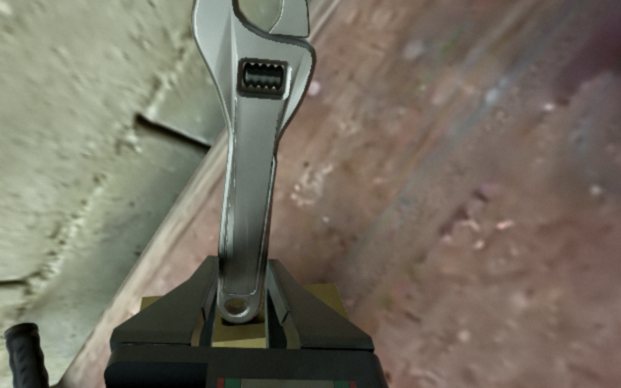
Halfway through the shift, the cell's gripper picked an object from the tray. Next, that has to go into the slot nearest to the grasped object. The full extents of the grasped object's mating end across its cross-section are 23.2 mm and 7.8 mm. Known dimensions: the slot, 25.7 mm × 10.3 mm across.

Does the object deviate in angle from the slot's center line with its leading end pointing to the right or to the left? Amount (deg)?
left, 4°
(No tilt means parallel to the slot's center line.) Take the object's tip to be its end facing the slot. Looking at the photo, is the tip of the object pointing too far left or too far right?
It's pointing too far left.
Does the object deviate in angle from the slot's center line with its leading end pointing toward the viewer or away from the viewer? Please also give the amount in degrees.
toward, 1°
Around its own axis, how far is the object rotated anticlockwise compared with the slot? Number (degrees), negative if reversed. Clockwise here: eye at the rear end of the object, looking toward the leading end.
-5
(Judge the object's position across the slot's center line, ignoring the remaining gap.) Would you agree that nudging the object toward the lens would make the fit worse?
Yes
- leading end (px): (237, 320)
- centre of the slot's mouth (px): (245, 317)
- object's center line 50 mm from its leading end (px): (244, 241)
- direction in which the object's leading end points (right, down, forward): [-0.12, 0.84, 0.53]
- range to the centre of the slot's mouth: 22.5 cm
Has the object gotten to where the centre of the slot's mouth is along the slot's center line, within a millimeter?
no
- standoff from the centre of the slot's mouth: 7.5 mm
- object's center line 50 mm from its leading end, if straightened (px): (236, 242)
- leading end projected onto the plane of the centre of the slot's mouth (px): (237, 329)
